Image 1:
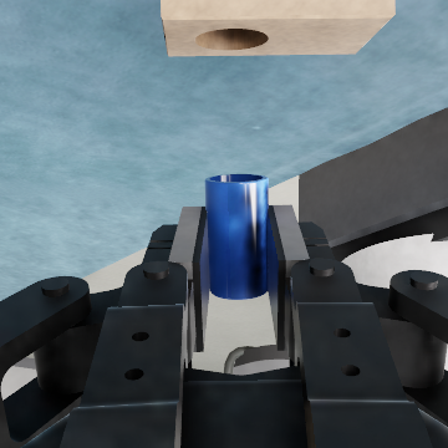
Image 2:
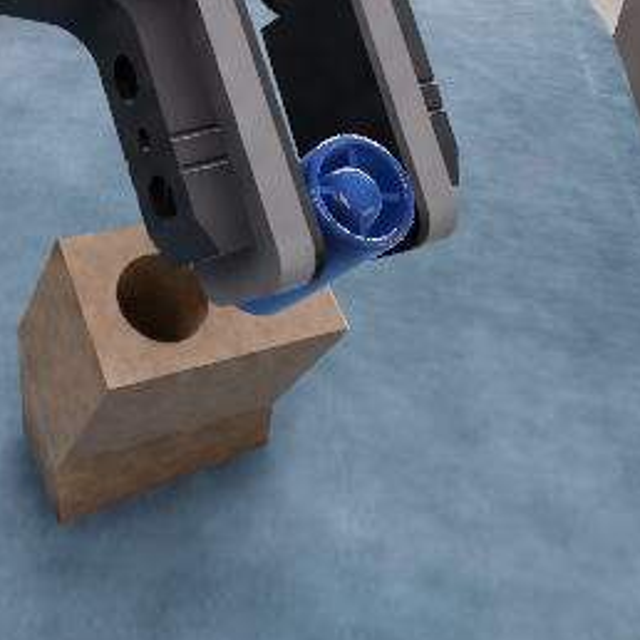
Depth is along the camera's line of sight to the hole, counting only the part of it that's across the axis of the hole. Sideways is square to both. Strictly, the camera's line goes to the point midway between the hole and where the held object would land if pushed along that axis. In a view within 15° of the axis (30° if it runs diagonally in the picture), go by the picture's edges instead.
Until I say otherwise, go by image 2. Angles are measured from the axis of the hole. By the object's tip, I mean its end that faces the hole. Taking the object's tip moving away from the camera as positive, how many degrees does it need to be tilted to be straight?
-7°
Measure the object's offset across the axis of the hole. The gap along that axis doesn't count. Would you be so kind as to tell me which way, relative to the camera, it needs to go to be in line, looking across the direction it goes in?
Away from the camera
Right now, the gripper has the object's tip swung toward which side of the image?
Left
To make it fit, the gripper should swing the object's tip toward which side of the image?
Right
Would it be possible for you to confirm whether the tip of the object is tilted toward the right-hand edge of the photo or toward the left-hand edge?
It is tilted toward the left-hand edge.
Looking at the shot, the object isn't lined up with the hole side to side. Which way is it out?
Right
